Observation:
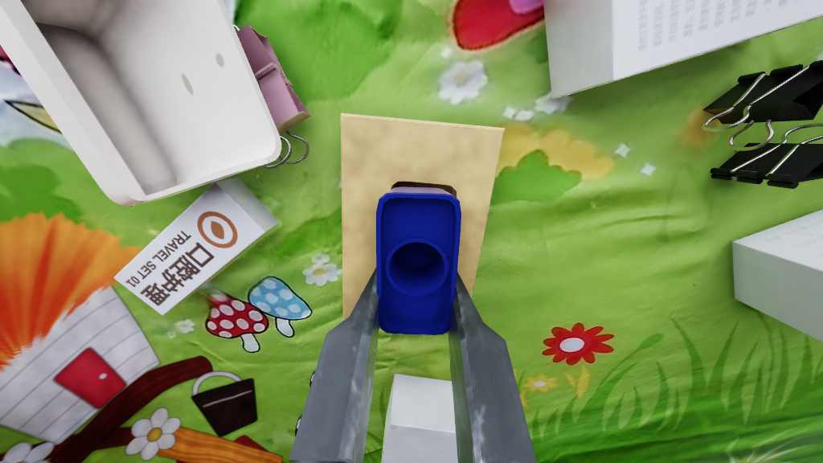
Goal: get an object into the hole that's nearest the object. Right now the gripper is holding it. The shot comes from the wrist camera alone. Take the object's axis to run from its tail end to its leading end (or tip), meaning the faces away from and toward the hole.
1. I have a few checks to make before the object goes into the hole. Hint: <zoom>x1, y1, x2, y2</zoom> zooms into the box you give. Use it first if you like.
<zoom>320, 150, 520, 350</zoom>
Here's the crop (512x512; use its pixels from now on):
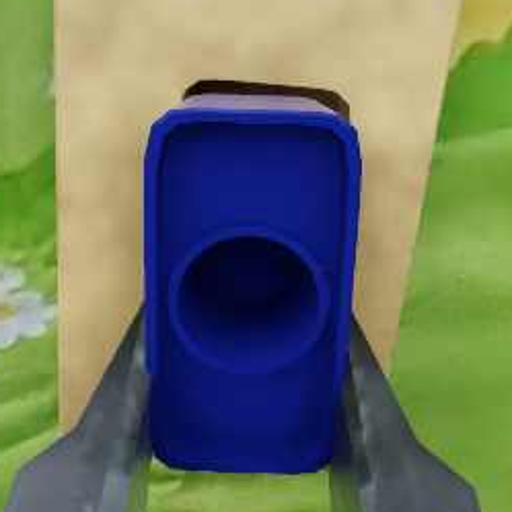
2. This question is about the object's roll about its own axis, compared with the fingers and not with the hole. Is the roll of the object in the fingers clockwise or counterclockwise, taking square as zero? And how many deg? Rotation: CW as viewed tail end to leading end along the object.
1° counterclockwise
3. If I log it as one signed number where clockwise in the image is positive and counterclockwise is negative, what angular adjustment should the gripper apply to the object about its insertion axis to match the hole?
3°
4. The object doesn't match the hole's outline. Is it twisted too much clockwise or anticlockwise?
anticlockwise
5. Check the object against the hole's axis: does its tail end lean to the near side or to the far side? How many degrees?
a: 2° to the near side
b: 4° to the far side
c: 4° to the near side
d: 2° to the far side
c
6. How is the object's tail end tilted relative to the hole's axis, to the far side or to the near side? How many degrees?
4° to the near side
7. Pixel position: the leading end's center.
[247, 240]
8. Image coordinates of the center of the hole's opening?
[252, 238]
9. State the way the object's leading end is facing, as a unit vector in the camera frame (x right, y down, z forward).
[0.01, -0.28, 0.96]
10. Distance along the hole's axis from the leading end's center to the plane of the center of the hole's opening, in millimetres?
1.8 mm
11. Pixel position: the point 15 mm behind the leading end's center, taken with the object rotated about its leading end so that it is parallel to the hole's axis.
[247, 284]
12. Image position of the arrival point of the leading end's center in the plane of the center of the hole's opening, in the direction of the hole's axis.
[246, 236]
